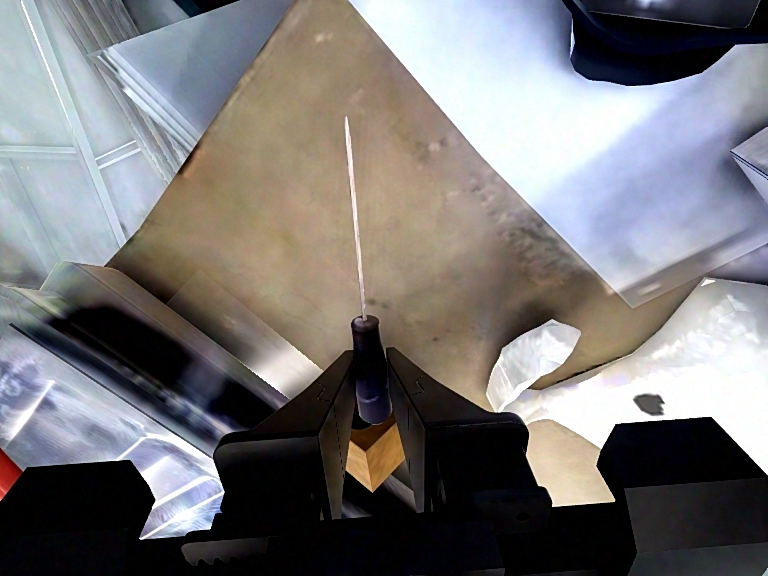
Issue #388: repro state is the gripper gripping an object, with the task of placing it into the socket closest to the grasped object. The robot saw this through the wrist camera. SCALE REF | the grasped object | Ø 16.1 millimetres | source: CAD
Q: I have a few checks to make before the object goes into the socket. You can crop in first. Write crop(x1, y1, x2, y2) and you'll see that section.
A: crop(290, 300, 530, 540)
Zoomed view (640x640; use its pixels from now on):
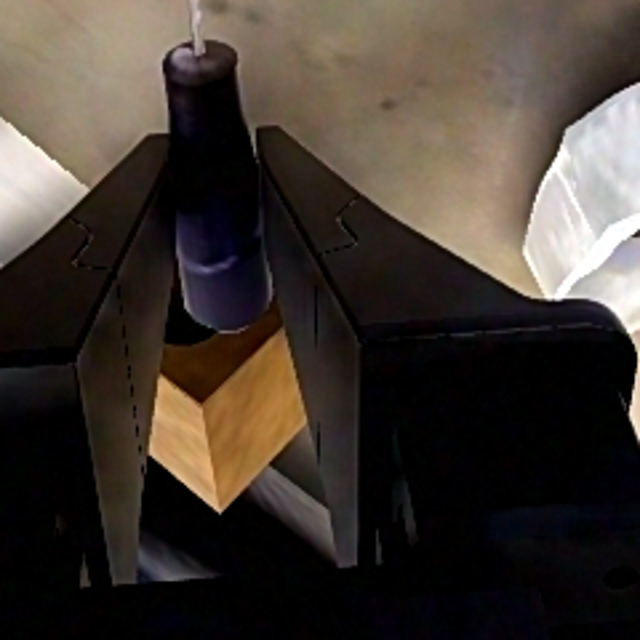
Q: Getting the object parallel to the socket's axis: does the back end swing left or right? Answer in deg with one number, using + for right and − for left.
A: -1.1
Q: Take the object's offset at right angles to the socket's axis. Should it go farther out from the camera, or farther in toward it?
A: Farther out from the camera, 18 mm.
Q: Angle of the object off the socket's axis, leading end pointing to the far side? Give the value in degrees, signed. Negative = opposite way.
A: -1.7
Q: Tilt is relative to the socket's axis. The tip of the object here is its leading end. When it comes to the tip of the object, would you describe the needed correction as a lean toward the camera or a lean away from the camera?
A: Away
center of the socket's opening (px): (186, 310)
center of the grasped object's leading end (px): (230, 312)
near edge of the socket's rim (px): (191, 345)
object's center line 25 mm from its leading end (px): (218, 209)
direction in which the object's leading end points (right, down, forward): [0.07, 0.85, 0.52]
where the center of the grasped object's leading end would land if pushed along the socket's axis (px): (239, 377)
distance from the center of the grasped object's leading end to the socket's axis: 20 mm
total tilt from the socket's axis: 2.0°
